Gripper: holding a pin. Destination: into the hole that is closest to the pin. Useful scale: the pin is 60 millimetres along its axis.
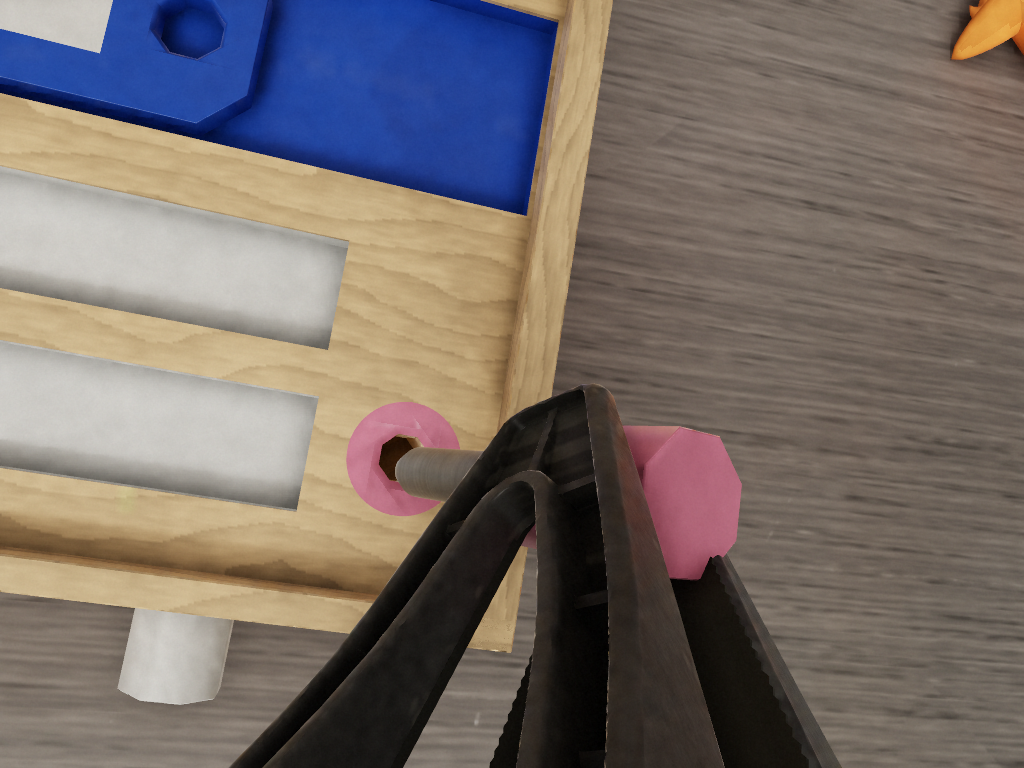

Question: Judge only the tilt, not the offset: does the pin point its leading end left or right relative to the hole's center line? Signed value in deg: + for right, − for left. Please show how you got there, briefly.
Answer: Leading end at [408, 470]
50 mm back along its center line: [624, 496]
If it were straight, that would be at [448, 478]
The difference has a component of 185.3 px right
At about 9.13 px/mm, that's 185.3 / 9.13 = 20.3 mm
Its tail end leans asin(20.3 / 50) = 24° that way, so its leading end points left
=> -24
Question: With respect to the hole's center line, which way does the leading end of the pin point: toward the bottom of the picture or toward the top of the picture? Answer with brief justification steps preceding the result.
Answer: Leading end at [408, 470]
50 mm back along its center line: [624, 496]
If it were straight, that would be at [448, 478]
The difference has a component of 21.1 px toward the bottom of the picture
At about 9.5 px/mm, that's 21.1 / 9.5 = 2.2 mm
Its tail end leans asin(2.2 / 50) = 3° that way, so its leading end points toward the top of the picture
=> Up
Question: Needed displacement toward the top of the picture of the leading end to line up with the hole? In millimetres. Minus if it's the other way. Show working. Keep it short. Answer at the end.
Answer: Leading end at [408, 470], hole at [404, 458]
Gap along the axis ≈ 22.9 mm
Pushed straight in, it lands at [398, 468]
Its miss has a component of 10.1 px toward the bottom of the picture
Scale that way ≈ 5.21 px/mm
Offset = 10.1 / 5.21 = 1.9 mm
=> 1.9
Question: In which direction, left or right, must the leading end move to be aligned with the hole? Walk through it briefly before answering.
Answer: Leading end at [408, 470], hole at [404, 458]
Gap along the axis ≈ 22.9 mm
Pushed straight in, it lands at [398, 468]
Its miss has a component of 5.7 px left
Scale that way ≈ 5.23 px/mm
Offset = 5.7 / 5.23 = 1.1 mm
=> Right
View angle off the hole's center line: 4°
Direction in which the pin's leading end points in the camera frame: [-0.59, 0.03, 0.81]
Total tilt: 24°
